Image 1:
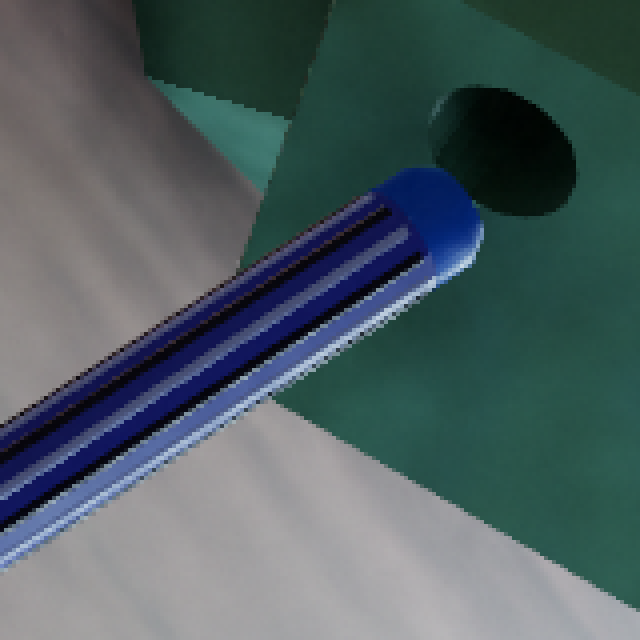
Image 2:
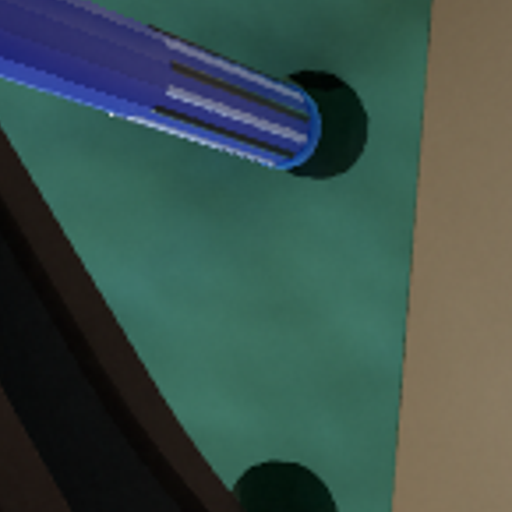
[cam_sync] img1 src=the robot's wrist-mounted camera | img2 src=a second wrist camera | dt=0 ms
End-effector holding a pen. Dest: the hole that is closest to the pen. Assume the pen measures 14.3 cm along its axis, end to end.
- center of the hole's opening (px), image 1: (501, 152)
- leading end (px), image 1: (456, 204)
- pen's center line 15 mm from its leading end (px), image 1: (246, 340)
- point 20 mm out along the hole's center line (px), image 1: (352, 368)
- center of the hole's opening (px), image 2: (313, 124)
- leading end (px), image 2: (287, 127)
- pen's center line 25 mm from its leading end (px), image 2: (186, 90)
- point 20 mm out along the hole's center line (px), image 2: (304, 222)
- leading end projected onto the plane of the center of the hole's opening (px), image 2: (289, 112)
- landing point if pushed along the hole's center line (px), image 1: (480, 170)

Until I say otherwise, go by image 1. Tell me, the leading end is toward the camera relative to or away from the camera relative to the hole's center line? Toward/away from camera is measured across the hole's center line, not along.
away

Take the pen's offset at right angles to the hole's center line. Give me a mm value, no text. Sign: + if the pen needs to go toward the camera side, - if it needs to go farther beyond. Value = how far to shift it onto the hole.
2.2

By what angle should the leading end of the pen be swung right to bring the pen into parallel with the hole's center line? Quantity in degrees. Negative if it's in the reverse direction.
-21

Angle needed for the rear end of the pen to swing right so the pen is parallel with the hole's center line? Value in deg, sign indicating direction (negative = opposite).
+21

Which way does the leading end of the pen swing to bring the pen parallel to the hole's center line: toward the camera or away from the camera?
away

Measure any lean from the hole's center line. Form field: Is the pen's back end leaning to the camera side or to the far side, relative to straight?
The back end leans 22° to the far side.

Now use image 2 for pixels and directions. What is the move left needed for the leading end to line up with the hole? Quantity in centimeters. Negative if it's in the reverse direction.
-0.21

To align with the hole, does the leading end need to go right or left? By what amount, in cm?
right, 0.21 cm
